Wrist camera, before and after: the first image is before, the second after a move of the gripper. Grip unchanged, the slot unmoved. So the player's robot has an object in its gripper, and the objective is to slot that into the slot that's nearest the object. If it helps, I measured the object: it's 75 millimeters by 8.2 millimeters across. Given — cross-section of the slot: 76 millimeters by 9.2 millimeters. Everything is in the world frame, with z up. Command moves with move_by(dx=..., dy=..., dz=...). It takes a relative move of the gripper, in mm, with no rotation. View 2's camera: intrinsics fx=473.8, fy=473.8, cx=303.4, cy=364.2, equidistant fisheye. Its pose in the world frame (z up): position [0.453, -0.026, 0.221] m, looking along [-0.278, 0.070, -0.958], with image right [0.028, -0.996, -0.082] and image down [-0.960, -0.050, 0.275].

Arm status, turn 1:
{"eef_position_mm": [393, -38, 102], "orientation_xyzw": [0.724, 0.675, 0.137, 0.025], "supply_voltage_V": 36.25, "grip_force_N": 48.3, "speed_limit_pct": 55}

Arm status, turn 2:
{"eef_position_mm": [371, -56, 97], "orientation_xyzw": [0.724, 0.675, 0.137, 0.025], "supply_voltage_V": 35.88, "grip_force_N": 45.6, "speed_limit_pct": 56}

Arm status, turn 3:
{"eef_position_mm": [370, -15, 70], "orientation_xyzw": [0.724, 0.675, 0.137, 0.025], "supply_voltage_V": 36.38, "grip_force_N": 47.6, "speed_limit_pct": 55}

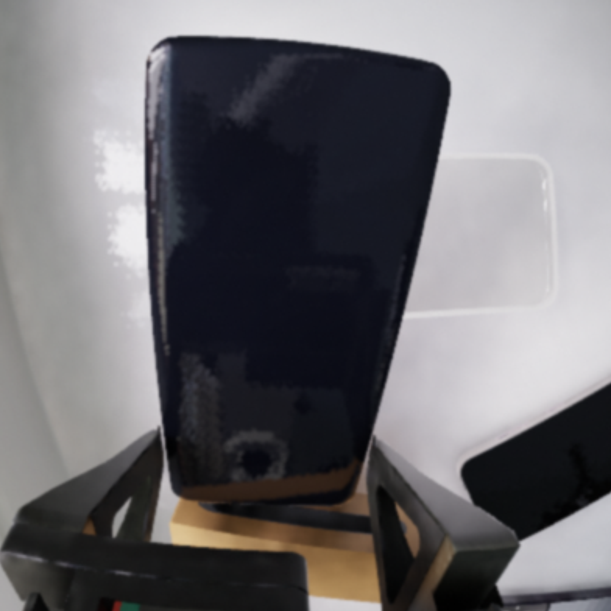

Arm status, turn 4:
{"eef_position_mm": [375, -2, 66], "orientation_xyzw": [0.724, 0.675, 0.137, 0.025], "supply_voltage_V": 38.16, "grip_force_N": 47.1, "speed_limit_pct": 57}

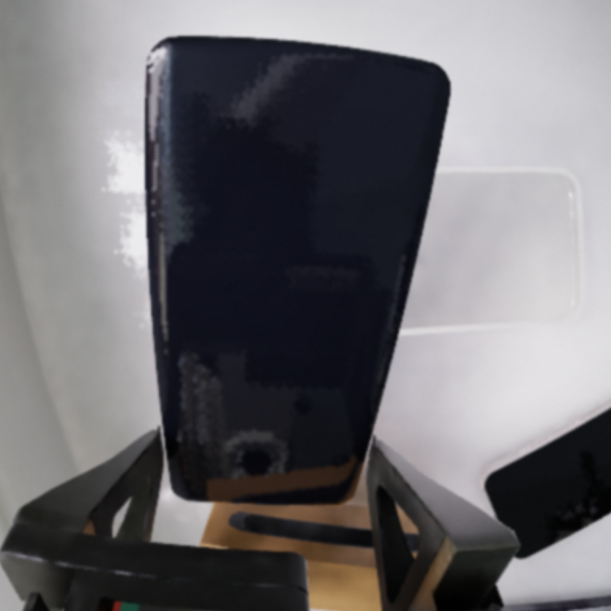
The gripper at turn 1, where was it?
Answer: [393, -38, 102]
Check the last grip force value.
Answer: 47.1 N
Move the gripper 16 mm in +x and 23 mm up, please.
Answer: move_by(dx=16, dy=0, dz=23)
